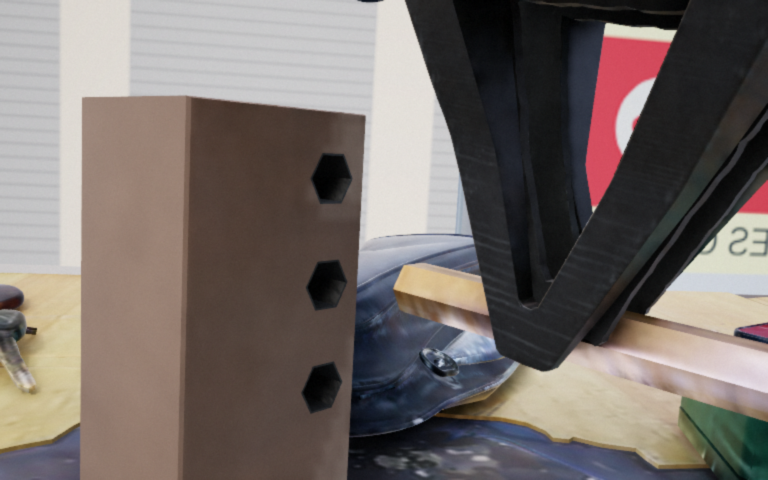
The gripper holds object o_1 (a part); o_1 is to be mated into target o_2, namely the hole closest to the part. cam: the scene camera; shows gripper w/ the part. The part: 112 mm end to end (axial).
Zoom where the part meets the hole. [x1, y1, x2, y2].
[200, 140, 510, 450]
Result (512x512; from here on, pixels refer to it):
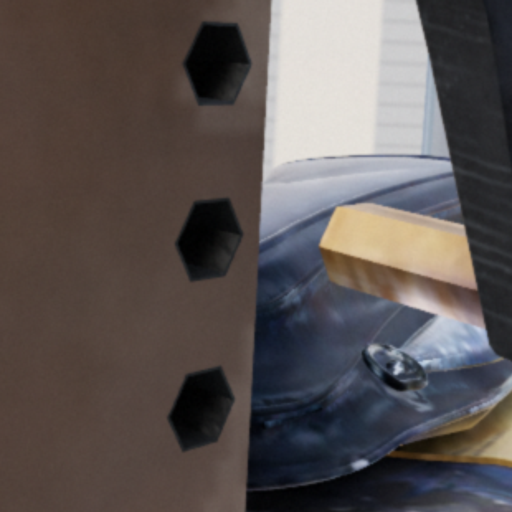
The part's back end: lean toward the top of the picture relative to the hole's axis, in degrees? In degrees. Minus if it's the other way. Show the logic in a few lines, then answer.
Leading end at (342, 240)
10 mm back along its center line: (405, 256)
If it were straight, that would be at (405, 254)
The difference has a component of 2.8 px toward the bottom of the picture
At about 8.34 px/mm, that's 2.8 / 8.34 = 0.3 mm
Its back end leans asin(0.3 / 10) = 2° that way, so its leading end points toward the top of the picture
So: -2
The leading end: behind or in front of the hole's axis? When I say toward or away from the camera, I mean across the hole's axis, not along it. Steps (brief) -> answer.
Leading end at (342, 240), hole at (210, 239)
Gap along the axis ≈ 24.5 mm
Pushed straight in, it lands at (209, 211)
Its miss has a component of 7.1 px toward the viewer
Scale that way ≈ 5.13 px/mm
Offset = 7.1 / 5.13 = 1.4 mm
So: in front
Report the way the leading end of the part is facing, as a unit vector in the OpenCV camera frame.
[-0.73, -0.16, 0.66]
